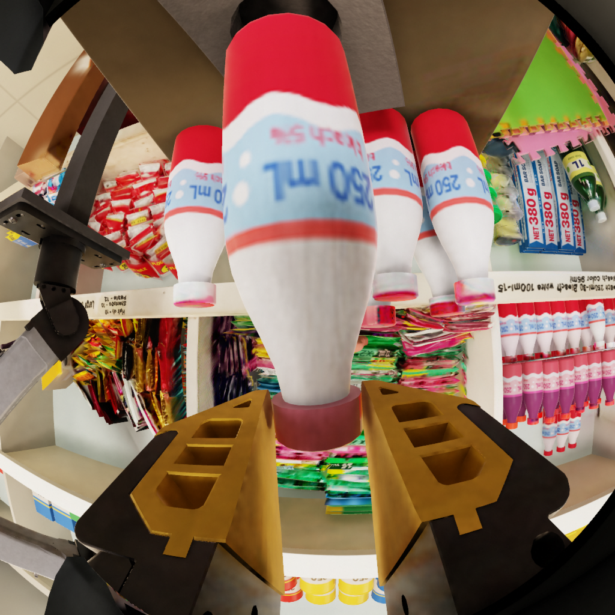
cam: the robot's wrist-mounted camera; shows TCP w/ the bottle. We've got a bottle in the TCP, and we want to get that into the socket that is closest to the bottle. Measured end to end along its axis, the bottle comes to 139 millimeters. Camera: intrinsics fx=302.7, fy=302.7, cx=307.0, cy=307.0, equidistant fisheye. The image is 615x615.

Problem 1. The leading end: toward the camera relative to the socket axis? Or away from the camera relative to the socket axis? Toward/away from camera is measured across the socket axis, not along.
away
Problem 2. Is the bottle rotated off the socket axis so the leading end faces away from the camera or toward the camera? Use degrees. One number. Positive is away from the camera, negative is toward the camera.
-10.5
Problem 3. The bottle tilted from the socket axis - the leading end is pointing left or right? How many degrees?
5.8° left
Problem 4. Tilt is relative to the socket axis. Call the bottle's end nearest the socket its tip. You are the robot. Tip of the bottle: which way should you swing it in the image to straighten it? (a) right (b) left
a
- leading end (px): (284, 53)
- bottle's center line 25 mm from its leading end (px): (288, 96)
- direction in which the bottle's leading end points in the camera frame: [-0.09, -1.00, 0.01]
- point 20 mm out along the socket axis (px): (284, 54)
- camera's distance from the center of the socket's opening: 14.3 cm
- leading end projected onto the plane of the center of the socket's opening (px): (285, 39)
